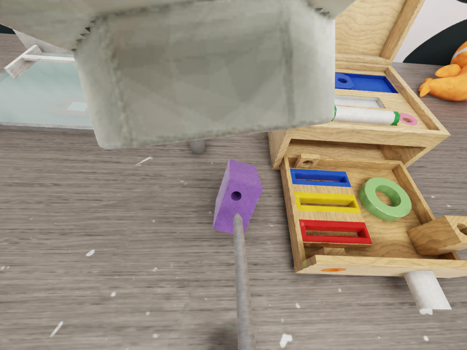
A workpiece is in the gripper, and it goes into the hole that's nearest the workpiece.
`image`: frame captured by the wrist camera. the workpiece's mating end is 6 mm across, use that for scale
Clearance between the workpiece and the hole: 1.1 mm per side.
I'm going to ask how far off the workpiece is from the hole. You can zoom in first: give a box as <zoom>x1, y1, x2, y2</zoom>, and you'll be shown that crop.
<zoom>190, 160, 290, 260</zoom>
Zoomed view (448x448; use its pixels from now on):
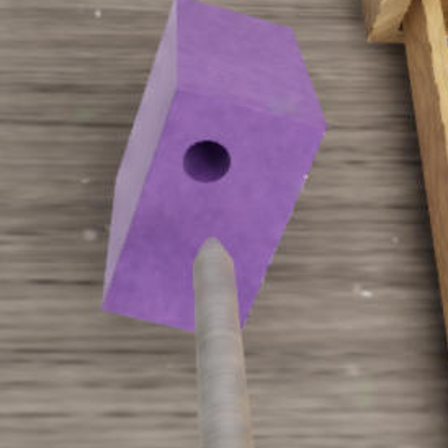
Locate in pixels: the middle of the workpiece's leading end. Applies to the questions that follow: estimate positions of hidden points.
(211, 241)
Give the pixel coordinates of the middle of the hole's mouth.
(206, 161)
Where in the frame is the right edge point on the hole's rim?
(230, 160)
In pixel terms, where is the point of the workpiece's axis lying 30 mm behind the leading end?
(222, 386)
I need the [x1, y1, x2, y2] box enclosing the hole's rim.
[182, 140, 230, 182]
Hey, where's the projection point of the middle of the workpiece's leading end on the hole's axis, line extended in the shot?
(211, 223)
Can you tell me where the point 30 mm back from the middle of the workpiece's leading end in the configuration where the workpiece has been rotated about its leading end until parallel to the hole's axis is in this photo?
(221, 384)
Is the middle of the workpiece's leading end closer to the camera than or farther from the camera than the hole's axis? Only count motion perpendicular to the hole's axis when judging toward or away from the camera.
Farther
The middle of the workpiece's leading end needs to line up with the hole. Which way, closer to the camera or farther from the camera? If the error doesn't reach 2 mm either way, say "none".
Closer
